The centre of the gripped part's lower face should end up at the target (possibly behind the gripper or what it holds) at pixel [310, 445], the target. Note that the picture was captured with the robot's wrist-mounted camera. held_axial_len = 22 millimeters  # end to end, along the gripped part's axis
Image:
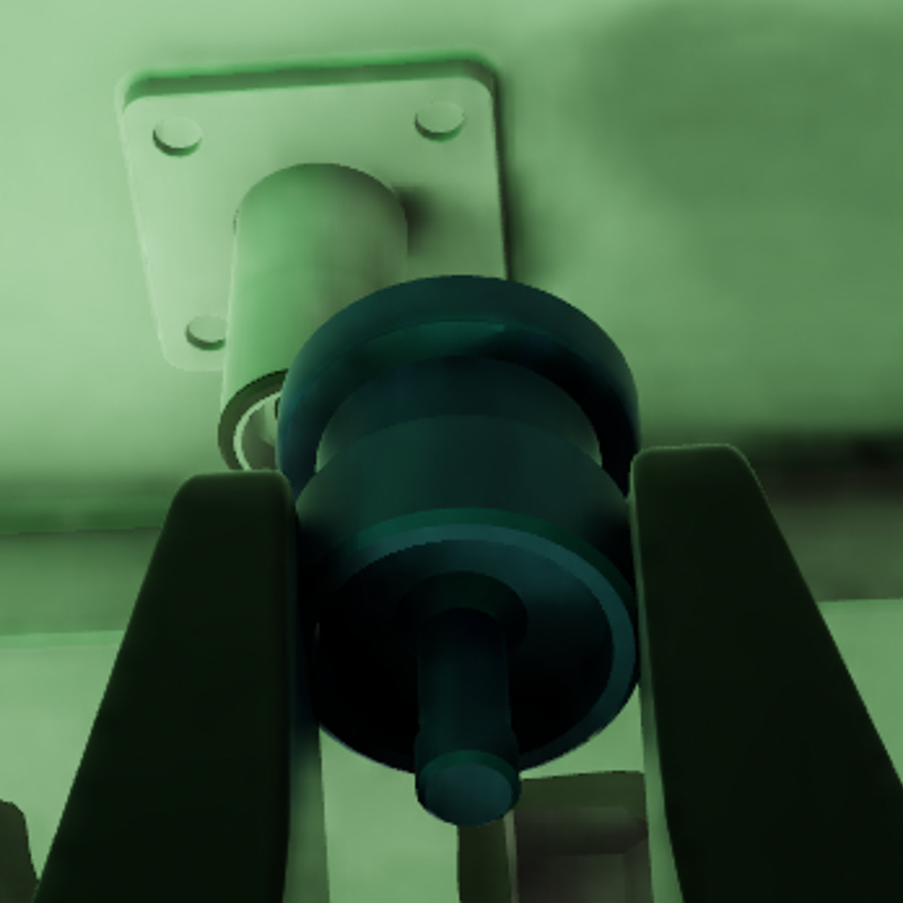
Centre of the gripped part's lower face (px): (457, 412)
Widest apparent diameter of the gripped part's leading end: 360 px
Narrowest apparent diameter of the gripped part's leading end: 280 px
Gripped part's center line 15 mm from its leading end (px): (463, 656)
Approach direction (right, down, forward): [0.05, -0.66, 0.75]
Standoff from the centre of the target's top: 7.2 mm
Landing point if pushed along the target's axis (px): (457, 297)

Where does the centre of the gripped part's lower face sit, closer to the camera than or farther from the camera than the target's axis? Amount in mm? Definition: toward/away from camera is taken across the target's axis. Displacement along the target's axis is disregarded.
8.9 mm closer

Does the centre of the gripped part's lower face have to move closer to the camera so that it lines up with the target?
No

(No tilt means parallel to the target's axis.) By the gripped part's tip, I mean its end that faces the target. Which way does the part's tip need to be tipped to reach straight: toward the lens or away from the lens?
Toward the lens, by 5.9°.

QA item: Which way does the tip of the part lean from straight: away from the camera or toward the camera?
The tip leans 5.9° away from the camera.

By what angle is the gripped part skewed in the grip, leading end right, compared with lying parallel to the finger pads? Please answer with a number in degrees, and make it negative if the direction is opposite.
0.6
